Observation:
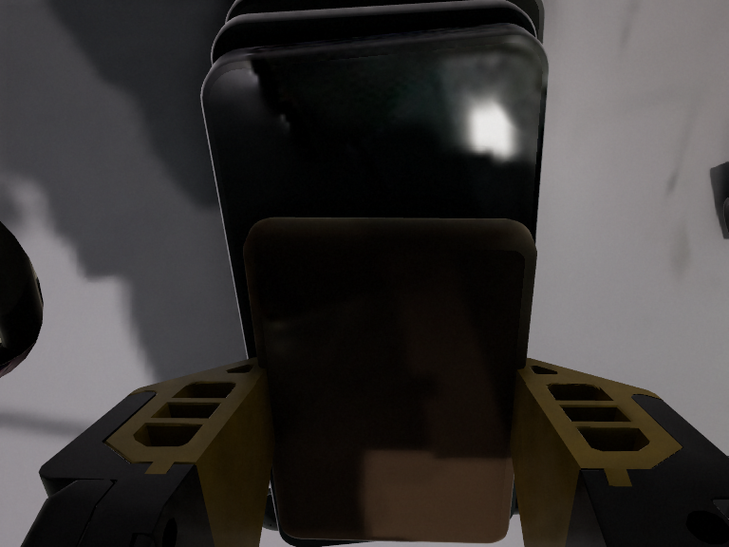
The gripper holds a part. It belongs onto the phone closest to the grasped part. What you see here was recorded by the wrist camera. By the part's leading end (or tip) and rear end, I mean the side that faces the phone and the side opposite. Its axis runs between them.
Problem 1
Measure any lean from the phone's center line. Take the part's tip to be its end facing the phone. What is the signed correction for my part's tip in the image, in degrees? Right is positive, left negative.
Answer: -5°
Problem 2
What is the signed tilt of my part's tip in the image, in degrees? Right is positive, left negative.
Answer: 5°
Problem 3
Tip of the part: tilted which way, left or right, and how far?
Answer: 5° to the right
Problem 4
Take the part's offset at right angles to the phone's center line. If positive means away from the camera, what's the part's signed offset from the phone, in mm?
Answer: +6.2 mm
